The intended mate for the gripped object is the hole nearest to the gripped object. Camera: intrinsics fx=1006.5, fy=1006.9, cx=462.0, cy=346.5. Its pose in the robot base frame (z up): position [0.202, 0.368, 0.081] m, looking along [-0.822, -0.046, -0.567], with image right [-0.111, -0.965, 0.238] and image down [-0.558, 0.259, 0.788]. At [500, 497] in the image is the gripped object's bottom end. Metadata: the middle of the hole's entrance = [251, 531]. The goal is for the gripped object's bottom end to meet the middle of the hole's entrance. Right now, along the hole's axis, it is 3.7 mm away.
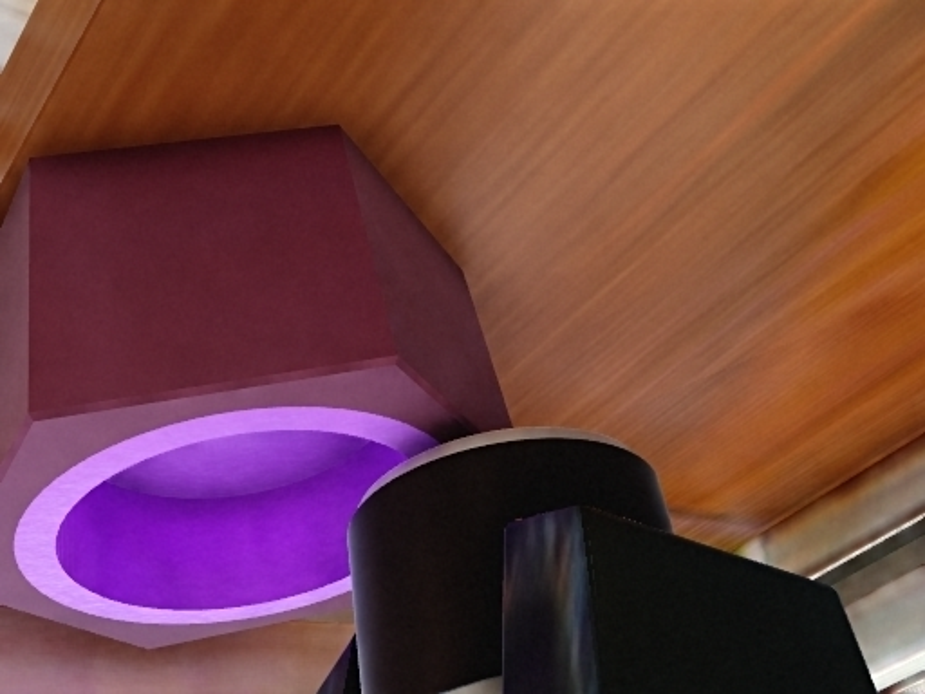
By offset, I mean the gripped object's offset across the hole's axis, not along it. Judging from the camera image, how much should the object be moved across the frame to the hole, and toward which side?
26.1 mm toward the left

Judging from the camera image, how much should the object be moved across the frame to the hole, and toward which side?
26.1 mm toward the left

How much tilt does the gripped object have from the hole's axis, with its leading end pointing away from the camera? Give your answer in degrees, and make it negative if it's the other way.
-1

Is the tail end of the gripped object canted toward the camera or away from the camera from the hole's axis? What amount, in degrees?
1 degree away

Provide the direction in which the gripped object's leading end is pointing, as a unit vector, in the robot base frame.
[0.01, -0.09, -1.00]

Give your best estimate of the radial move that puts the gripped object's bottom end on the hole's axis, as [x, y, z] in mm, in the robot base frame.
[0.4, 26.1, 0.0]

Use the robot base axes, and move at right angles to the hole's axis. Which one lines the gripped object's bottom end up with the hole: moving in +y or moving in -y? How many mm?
26.1 mm +y

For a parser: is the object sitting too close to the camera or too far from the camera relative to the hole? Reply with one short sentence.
It is too close to the camera.

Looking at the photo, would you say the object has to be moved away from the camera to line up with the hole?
Yes

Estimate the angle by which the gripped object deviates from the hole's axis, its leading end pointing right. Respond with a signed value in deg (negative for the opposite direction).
5

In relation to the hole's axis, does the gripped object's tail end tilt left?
yes

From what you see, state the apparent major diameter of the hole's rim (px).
377

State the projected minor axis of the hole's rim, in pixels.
171

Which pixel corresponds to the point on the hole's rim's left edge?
[66, 573]

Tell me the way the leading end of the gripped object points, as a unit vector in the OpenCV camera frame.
[-0.15, -0.81, 0.56]

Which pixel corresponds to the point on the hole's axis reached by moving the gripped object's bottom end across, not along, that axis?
[255, 563]

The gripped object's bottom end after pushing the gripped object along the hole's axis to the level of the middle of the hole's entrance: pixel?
[491, 466]
